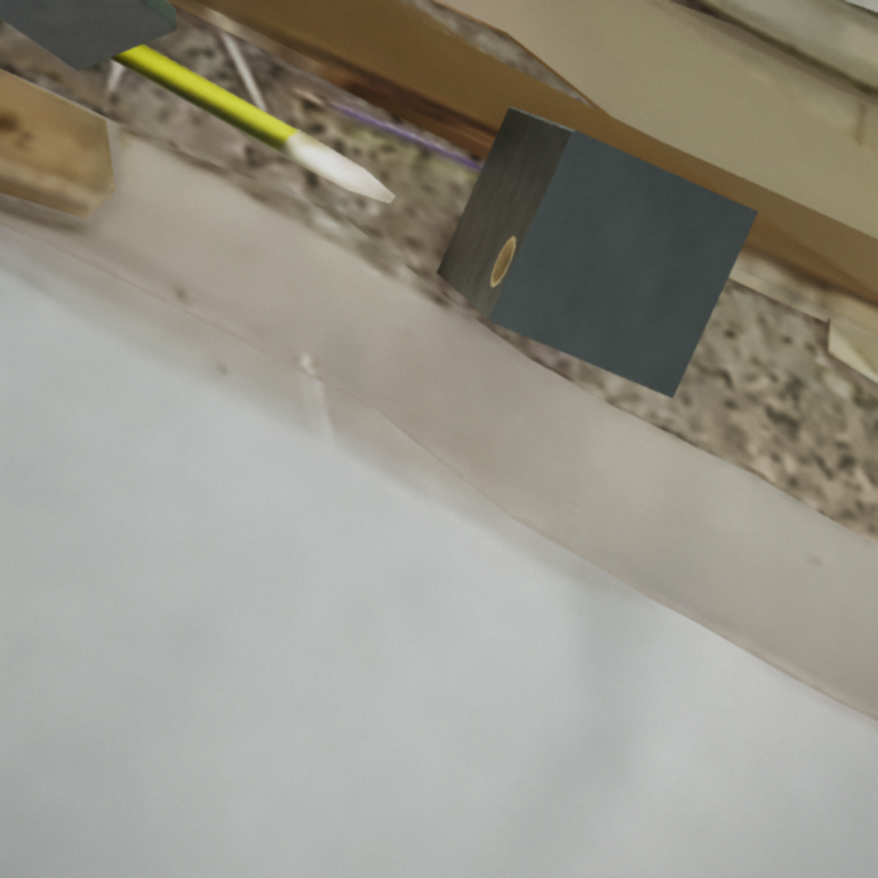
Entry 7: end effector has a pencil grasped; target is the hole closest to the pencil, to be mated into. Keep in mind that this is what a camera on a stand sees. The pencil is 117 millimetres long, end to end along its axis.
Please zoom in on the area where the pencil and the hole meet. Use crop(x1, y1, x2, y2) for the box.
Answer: crop(190, 0, 610, 420)
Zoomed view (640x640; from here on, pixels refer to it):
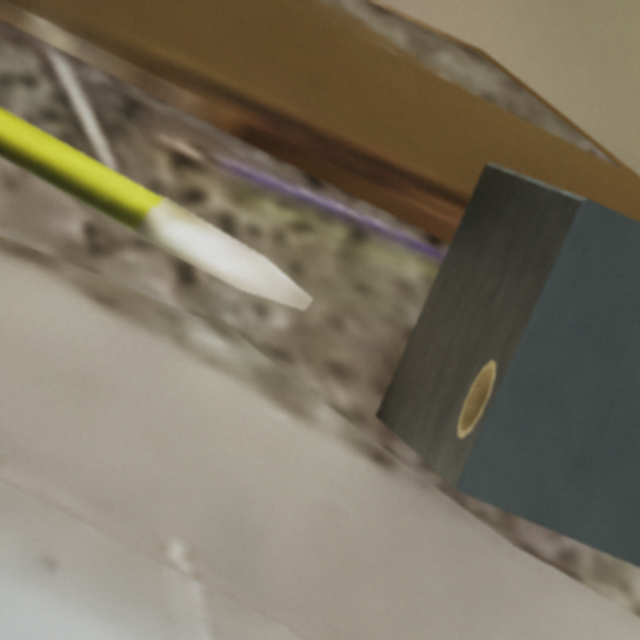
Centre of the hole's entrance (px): (476, 399)
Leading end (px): (309, 304)
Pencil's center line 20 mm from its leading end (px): (175, 230)
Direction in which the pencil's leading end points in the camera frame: [0.87, 0.47, 0.17]
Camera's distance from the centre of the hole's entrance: 45.2 cm
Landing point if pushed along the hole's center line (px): (491, 383)
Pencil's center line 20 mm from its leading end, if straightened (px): (169, 244)
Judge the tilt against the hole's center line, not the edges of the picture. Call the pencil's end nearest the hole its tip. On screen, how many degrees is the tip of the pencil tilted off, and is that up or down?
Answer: 6°, down
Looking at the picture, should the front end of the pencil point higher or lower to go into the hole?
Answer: higher
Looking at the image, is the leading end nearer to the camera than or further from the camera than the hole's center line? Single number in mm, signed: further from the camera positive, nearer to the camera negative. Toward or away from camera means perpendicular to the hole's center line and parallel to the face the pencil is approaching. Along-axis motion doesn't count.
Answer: -4
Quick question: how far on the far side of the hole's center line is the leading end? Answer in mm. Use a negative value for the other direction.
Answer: -4
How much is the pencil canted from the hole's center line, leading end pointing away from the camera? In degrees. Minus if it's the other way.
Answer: -4
